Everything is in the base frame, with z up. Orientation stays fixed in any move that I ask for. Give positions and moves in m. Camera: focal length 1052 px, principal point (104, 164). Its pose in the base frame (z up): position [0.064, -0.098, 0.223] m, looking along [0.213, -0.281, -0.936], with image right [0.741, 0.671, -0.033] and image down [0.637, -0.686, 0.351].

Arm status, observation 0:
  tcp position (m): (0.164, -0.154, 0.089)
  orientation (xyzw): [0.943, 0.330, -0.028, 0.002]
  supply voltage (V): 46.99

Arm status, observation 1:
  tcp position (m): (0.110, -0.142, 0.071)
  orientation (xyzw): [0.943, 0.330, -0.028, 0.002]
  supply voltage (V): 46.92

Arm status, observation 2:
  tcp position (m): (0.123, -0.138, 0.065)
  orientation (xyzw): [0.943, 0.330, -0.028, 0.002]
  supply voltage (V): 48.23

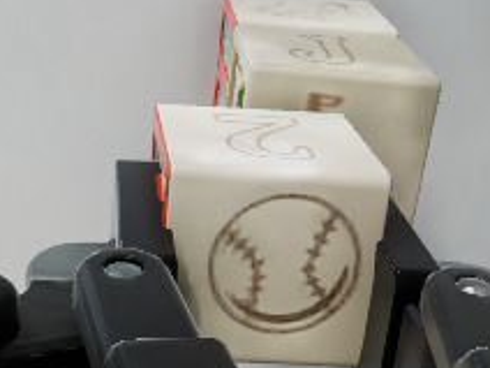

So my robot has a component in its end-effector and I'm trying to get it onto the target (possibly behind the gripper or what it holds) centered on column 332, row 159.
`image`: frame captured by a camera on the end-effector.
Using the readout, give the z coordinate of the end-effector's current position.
0.065 m
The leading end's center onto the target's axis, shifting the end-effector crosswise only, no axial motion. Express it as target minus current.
(0.008, 0.014, 0.000)
